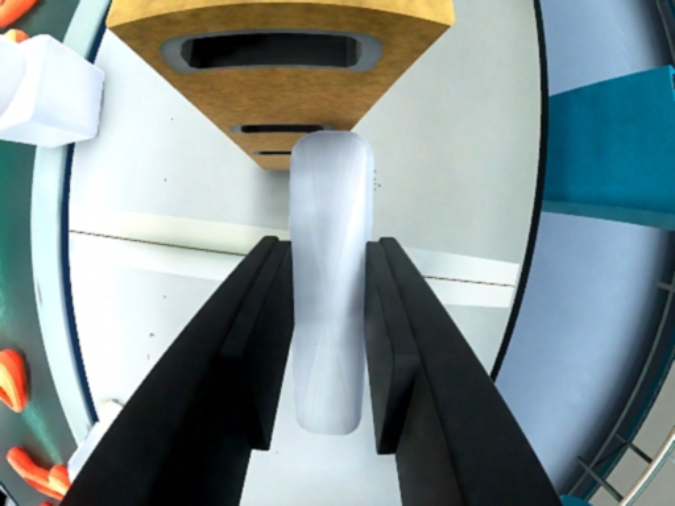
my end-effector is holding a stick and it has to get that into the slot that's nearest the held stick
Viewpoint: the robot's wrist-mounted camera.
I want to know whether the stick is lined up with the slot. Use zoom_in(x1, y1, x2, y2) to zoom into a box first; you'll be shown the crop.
zoom_in(160, 70, 530, 440)
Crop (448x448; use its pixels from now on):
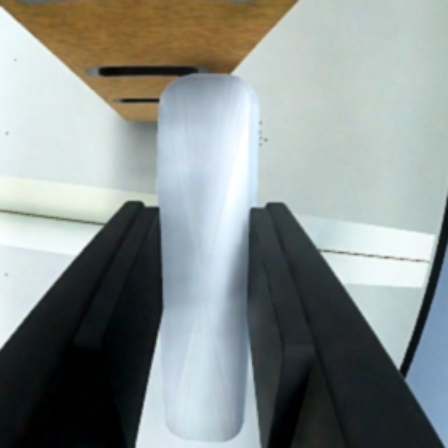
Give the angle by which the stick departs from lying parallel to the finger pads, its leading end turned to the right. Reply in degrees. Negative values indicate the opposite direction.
0.7
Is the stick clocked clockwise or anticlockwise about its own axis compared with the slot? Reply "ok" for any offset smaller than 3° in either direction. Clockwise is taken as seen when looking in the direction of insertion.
Anticlockwise
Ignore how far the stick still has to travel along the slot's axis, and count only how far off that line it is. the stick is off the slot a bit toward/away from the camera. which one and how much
toward, 4 mm
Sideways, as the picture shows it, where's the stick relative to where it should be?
Too far right
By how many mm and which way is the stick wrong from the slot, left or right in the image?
13 mm right
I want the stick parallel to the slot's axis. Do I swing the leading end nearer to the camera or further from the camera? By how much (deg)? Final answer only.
Nearer, 1.2°
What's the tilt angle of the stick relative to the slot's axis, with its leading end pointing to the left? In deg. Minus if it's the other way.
-0.2
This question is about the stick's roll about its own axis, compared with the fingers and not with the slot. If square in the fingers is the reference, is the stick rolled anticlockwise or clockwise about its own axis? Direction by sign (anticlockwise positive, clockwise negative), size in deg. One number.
5.2
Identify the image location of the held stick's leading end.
[209, 74]
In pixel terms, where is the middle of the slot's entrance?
[147, 71]
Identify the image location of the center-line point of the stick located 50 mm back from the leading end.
[205, 310]
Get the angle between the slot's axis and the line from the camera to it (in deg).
76.8°
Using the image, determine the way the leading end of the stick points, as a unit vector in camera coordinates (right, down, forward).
[0.02, -0.99, -0.16]
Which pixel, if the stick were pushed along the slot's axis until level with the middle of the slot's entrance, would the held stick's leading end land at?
[209, 68]
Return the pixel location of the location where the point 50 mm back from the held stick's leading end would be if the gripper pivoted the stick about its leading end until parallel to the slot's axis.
[205, 308]
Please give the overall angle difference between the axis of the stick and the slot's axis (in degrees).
1.2°
